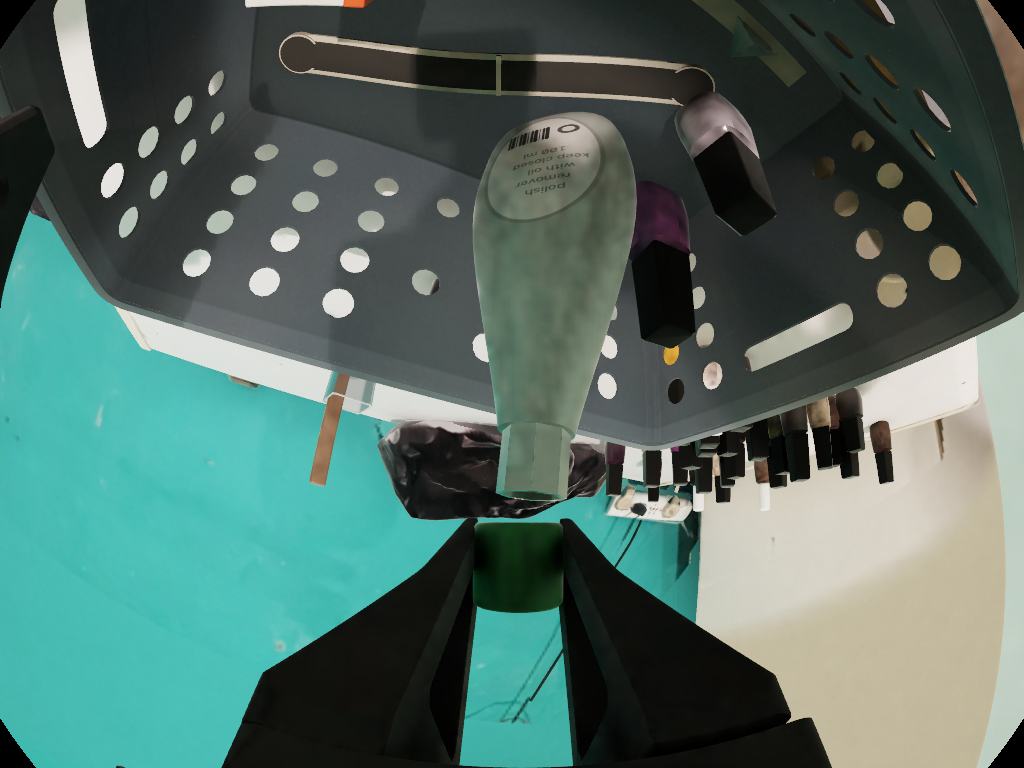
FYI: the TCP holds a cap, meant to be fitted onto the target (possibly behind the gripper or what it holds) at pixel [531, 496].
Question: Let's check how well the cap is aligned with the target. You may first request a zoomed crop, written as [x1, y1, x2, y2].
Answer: [410, 460, 610, 660]
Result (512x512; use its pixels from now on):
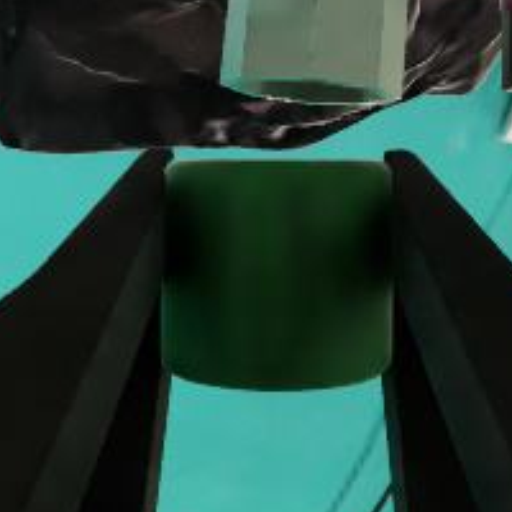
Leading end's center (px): (278, 159)
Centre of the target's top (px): (310, 92)
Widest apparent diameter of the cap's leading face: 227 px
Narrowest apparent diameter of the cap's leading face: 3 px
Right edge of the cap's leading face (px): (391, 159)
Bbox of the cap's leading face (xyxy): [164, 157, 391, 160]
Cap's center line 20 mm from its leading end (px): (276, 354)
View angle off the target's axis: 82°
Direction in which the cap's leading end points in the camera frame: [0.01, -0.95, 0.33]
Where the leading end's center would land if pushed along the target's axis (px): (284, 93)

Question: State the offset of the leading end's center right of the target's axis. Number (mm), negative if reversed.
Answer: -2.6

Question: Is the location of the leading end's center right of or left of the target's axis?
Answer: Left

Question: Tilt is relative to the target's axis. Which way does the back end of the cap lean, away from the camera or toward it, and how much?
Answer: Away from the camera, 4 degrees.

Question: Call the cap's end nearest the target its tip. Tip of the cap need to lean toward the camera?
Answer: No

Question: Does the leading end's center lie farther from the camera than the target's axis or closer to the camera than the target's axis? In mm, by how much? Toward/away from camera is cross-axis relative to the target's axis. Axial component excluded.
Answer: Farther, 2.6 mm
